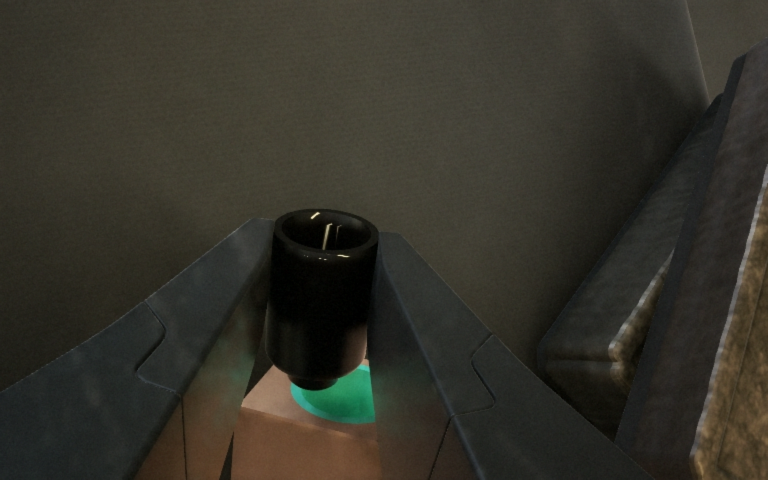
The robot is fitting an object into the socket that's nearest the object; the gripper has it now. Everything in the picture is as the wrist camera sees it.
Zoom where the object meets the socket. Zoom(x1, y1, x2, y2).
zoom(120, 140, 460, 480)
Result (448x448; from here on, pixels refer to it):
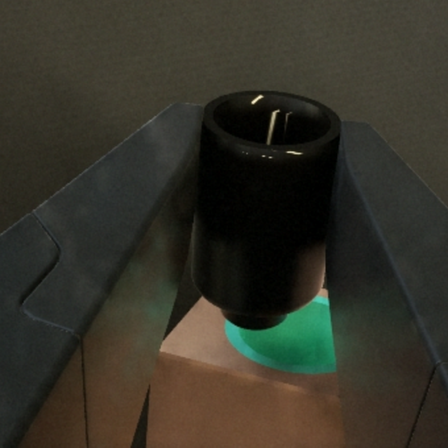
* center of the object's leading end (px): (254, 311)
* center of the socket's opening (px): (300, 330)
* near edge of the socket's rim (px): (298, 365)
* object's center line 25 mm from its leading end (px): (269, 149)
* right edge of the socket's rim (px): (362, 336)
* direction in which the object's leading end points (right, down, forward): [-0.12, 0.90, 0.42]
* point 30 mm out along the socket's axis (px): (324, 140)
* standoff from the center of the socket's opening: 6.7 mm
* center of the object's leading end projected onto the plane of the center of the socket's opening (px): (250, 353)
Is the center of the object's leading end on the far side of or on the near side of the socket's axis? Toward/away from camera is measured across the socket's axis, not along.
near side
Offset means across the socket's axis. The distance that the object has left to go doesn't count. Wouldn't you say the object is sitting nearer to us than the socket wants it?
Yes
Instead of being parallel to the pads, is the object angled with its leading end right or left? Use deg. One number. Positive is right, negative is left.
1
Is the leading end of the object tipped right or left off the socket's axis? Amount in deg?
0°
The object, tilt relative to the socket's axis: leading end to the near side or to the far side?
far side
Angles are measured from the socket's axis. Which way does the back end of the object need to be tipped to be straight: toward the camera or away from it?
The back end needs to be tipped away from the camera.
